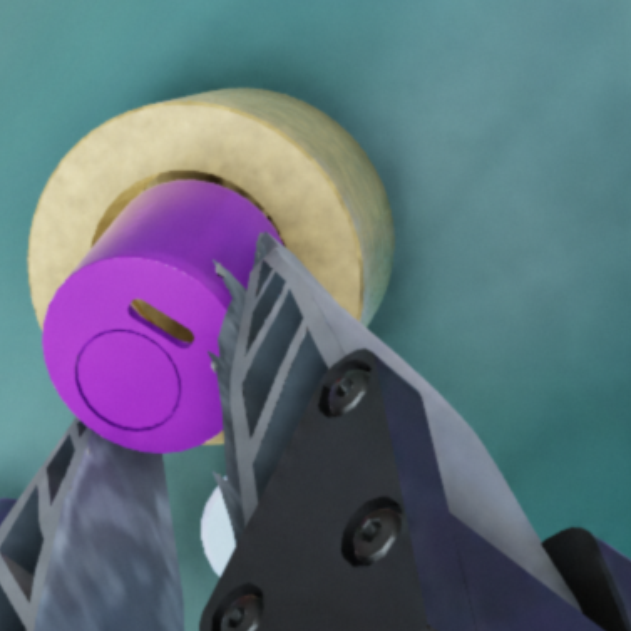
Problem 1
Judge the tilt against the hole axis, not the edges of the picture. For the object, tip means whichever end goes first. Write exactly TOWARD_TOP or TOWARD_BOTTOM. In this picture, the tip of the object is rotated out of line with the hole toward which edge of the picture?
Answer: TOWARD_TOP

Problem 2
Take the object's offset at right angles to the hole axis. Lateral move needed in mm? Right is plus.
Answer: -2.9 mm

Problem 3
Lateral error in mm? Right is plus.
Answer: 2.9 mm

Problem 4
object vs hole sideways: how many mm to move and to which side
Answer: 2.9 mm, left

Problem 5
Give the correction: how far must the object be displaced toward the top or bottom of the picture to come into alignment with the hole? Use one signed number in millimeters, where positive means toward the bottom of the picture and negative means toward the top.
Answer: +2.1 mm
